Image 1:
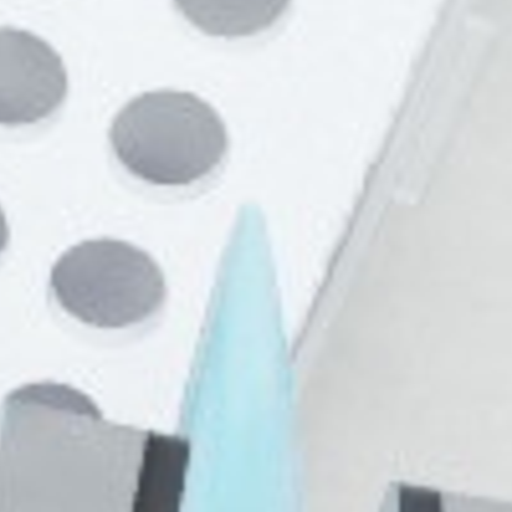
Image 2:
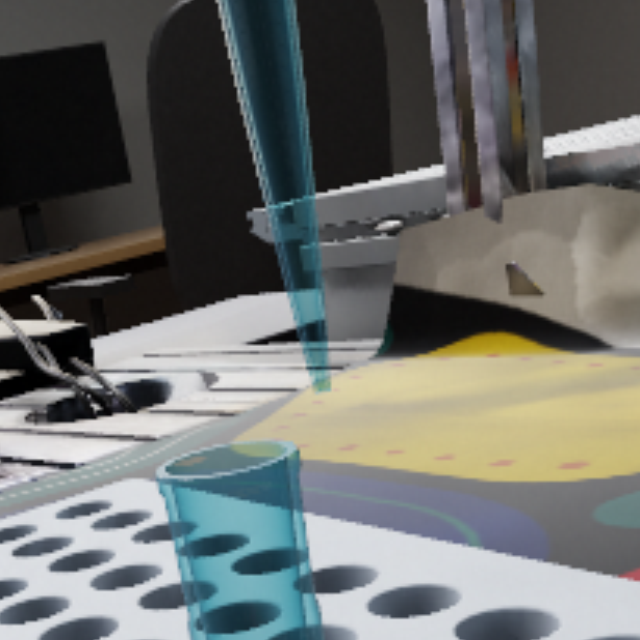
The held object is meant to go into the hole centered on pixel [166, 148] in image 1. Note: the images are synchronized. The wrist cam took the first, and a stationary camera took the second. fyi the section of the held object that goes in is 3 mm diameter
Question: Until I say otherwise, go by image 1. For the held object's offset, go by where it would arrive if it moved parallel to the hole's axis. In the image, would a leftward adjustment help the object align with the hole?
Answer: Yes
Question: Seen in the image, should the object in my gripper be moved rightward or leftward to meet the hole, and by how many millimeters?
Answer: Leftward, 5.2 mm
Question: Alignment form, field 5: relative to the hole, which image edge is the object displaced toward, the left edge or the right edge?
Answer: Right edge
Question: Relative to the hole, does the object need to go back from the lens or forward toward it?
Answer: Back from the lens, 2.2 mm.
